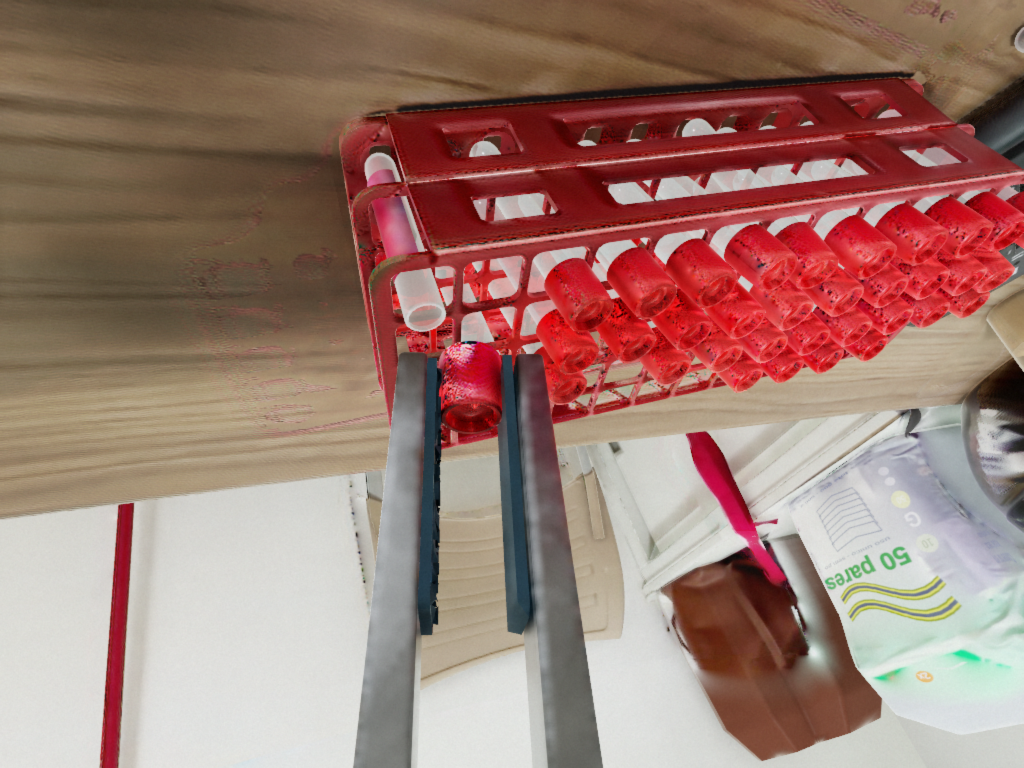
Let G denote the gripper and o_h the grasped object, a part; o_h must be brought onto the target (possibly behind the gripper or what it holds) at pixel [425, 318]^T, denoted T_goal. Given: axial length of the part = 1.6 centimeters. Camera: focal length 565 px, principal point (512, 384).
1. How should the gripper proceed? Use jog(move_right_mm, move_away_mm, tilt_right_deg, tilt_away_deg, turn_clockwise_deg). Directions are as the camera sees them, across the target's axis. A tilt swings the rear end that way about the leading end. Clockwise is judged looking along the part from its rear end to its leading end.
jog(-7.4, 8.6, 14, 4, 0)
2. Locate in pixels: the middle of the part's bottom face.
(470, 360)
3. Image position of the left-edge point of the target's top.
(405, 324)
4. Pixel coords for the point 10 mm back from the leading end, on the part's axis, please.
(470, 394)
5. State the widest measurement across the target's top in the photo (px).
43
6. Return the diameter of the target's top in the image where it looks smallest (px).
28
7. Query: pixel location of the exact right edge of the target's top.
(446, 311)
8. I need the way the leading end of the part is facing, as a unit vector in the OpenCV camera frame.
[-0.06, -0.80, 0.60]
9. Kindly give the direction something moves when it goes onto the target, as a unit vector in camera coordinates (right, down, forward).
[-0.30, -0.79, 0.54]
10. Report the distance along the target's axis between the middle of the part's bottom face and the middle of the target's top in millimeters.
24.3 mm
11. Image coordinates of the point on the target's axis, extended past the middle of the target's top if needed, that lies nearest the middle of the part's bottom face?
(447, 389)
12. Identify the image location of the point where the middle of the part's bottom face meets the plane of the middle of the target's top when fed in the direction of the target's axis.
(445, 288)
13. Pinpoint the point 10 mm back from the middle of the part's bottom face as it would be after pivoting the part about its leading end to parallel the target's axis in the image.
(481, 394)
